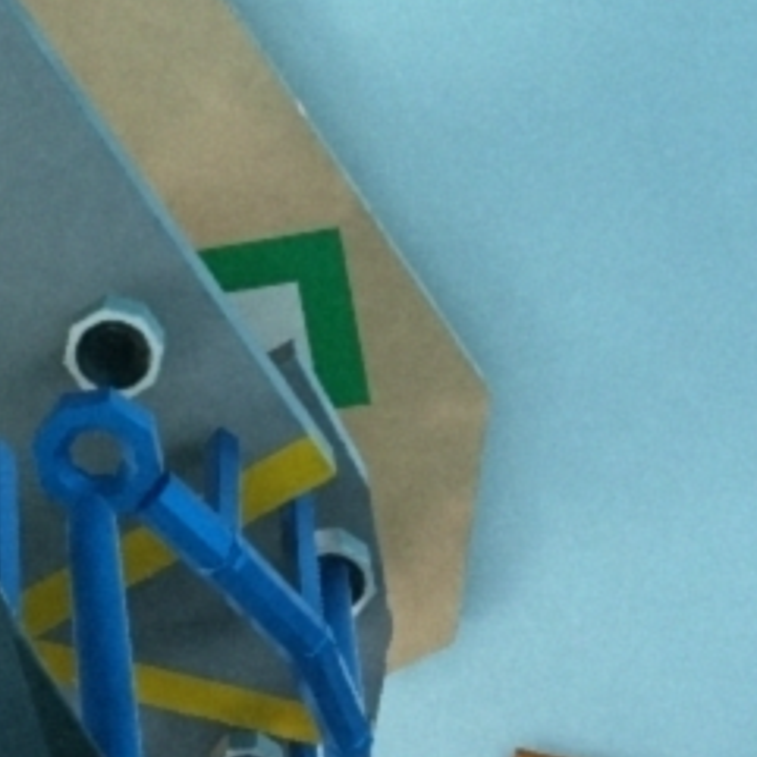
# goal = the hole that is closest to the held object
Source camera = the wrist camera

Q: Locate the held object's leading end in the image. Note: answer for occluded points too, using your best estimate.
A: (88, 499)
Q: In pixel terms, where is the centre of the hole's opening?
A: (94, 461)
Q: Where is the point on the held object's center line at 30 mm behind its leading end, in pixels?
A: (106, 689)
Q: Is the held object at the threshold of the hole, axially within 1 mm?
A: no
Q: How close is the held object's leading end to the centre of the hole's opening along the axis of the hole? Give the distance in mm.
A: 13.7 mm
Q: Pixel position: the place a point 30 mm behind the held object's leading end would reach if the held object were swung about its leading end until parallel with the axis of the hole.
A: (66, 635)
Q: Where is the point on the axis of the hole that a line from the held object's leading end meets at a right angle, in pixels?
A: (86, 511)
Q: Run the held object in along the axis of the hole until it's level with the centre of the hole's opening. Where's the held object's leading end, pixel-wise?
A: (97, 449)
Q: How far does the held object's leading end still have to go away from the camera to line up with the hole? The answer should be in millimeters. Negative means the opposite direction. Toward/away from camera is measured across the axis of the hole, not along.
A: +1.7
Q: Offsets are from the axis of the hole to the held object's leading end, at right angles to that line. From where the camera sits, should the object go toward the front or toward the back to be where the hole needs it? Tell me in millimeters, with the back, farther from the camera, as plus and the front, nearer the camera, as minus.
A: +1.7 mm
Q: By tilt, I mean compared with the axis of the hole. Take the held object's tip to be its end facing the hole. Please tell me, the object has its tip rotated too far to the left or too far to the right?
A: Too far to the left.
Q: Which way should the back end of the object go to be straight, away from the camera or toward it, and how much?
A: Toward the camera, 12 degrees.
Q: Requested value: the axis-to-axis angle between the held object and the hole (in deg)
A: 15°
